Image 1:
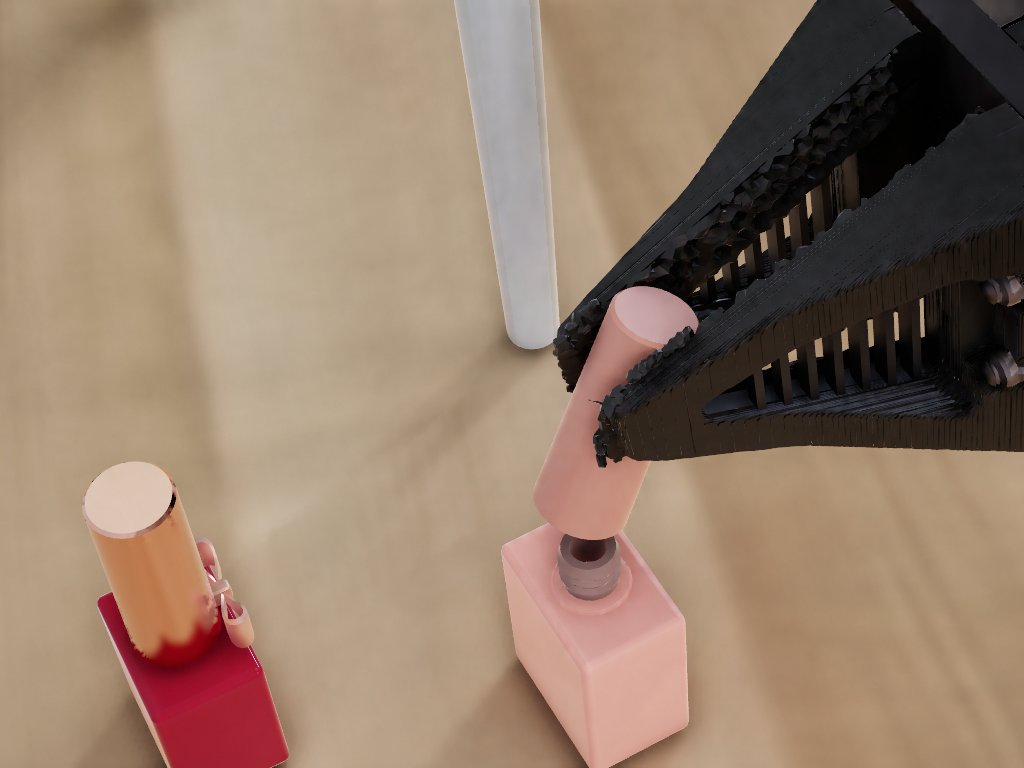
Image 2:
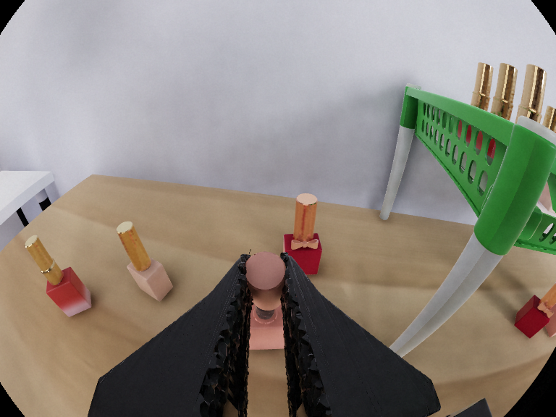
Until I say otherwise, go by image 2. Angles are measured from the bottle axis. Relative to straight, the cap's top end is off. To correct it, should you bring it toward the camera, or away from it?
away
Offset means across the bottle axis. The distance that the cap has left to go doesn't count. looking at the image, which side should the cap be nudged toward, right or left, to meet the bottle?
left
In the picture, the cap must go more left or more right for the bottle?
More left
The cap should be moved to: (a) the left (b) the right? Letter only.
a
